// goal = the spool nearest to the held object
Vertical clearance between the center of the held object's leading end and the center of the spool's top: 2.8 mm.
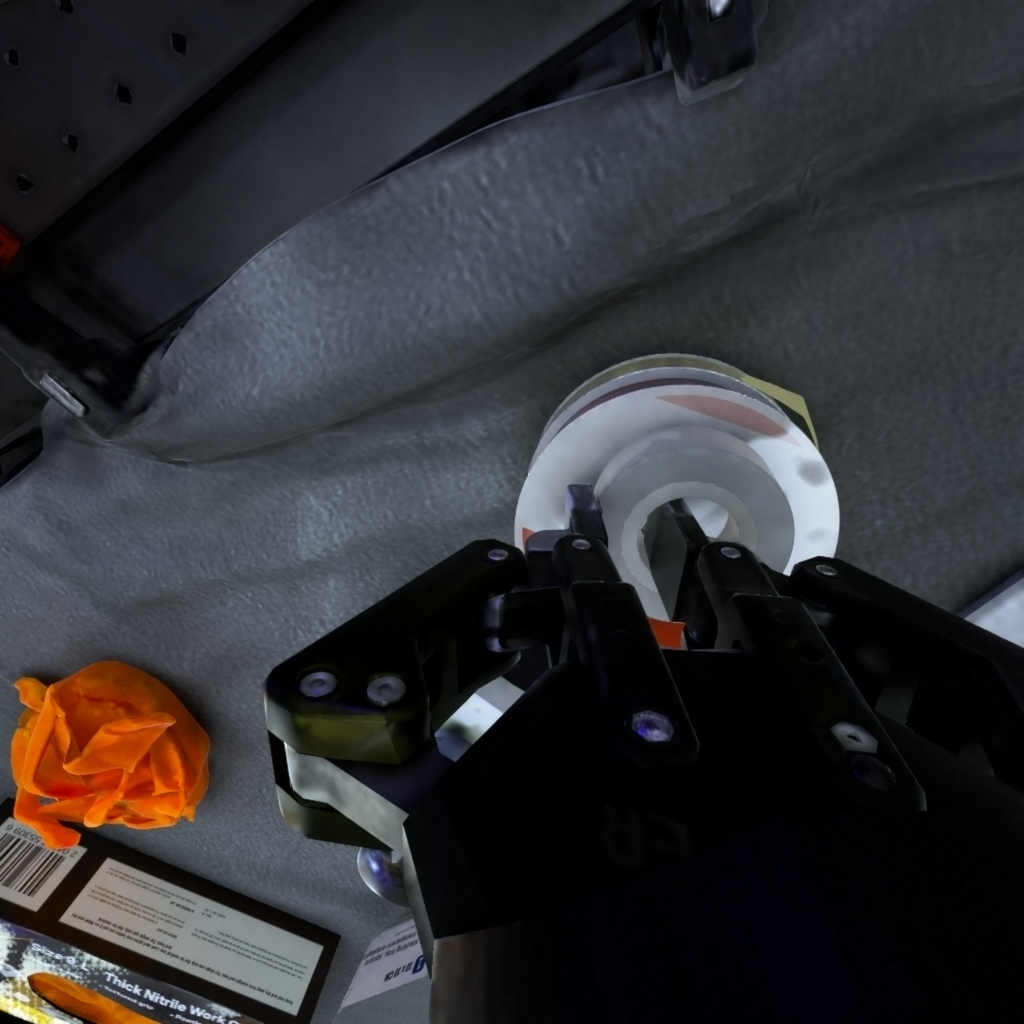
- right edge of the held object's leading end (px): [777, 493]
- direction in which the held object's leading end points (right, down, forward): [0.17, -0.43, 0.89]
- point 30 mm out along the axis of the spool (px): [679, 596]
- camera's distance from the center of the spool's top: 19.1 cm
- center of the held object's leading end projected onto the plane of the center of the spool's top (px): [680, 508]
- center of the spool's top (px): [669, 542]
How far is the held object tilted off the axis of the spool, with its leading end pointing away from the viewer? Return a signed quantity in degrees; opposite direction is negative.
1
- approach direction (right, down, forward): [0.14, -0.44, 0.89]
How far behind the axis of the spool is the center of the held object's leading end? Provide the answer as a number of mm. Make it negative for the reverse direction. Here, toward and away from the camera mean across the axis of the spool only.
-11
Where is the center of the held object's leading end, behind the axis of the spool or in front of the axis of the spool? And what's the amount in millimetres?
11 mm in front
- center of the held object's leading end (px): [681, 512]
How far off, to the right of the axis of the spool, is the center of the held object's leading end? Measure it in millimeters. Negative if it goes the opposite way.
6
